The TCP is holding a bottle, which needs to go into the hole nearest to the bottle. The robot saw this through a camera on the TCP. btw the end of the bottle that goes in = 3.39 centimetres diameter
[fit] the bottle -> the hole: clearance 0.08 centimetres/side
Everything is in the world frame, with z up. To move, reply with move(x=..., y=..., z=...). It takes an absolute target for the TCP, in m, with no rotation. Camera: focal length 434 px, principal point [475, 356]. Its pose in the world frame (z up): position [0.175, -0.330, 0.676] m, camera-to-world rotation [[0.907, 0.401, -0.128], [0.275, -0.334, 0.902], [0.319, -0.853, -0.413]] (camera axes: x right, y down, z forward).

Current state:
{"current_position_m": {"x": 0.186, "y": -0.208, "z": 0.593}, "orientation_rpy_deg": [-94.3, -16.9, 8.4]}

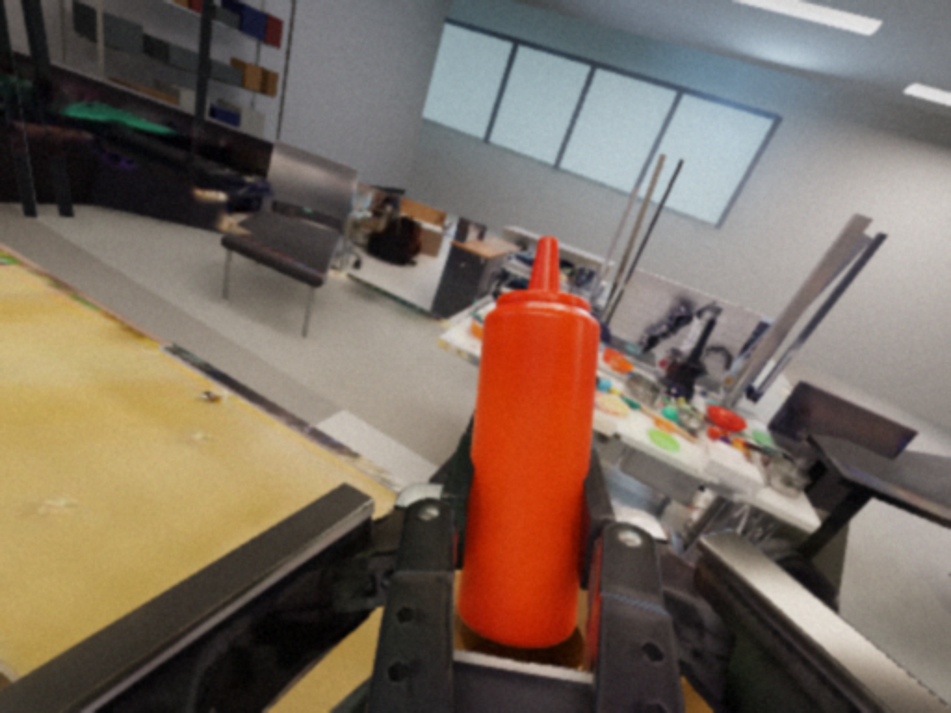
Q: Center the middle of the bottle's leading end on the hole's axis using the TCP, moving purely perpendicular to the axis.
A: move(x=0.188, y=-0.208, z=0.594)

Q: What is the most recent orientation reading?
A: [-94.3, -16.9, 8.4]

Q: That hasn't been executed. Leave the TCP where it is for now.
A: move(x=0.186, y=-0.208, z=0.593)
